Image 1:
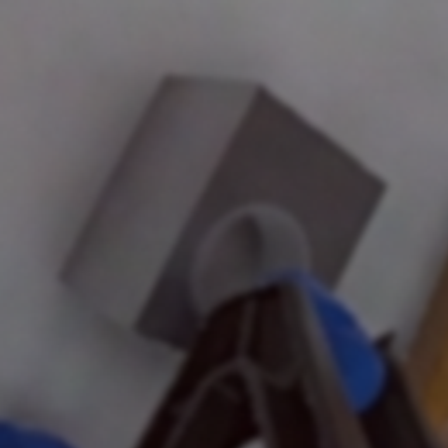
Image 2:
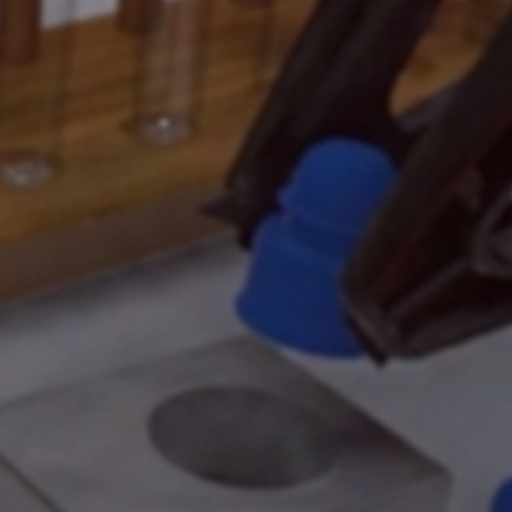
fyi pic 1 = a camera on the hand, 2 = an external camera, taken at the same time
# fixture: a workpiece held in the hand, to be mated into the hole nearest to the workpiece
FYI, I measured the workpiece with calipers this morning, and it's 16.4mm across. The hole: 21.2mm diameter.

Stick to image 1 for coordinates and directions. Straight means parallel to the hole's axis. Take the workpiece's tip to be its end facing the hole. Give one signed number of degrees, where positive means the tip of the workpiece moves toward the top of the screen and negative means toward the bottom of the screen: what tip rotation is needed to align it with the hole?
-8
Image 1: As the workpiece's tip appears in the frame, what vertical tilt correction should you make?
Tip tilted down
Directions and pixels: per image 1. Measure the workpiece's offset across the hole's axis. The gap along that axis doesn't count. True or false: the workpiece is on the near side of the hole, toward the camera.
True
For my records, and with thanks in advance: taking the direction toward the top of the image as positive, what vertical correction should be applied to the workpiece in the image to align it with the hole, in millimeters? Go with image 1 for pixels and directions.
+4.7 mm
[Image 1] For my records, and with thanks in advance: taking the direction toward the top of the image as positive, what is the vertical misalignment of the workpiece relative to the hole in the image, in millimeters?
-4.7 mm
